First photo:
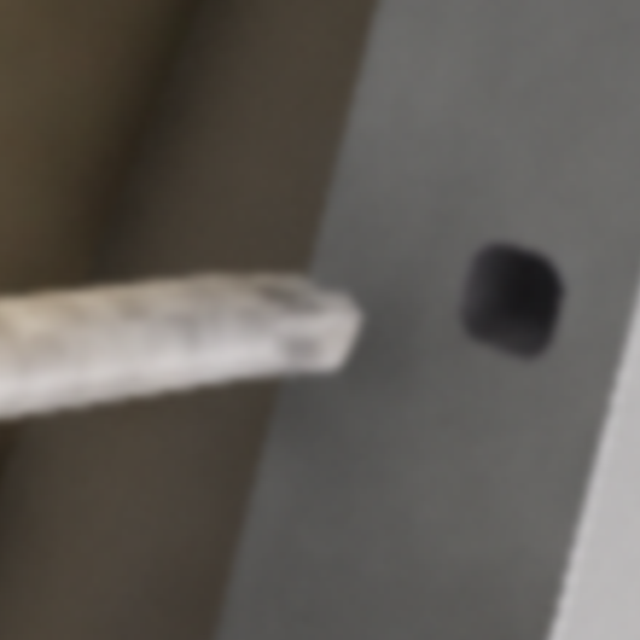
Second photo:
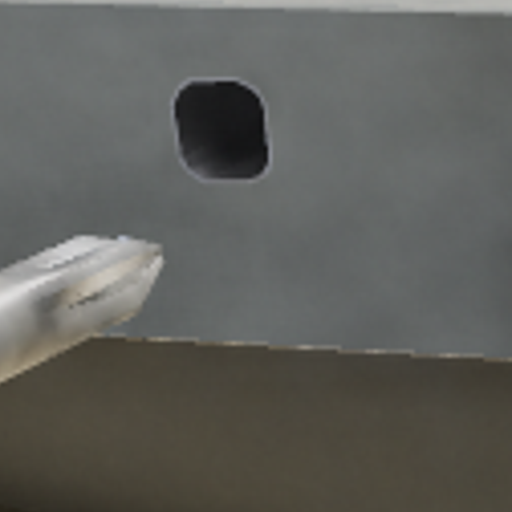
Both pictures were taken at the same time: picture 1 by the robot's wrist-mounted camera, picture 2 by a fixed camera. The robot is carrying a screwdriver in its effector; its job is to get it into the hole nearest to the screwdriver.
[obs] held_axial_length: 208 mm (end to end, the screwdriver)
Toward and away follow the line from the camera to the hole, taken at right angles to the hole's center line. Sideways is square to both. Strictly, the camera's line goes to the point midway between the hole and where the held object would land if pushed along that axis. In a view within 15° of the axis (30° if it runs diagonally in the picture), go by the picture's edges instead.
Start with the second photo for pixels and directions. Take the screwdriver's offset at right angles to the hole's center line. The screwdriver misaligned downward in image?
Yes

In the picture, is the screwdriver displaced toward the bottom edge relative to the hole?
Yes

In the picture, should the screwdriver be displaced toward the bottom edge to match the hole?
No
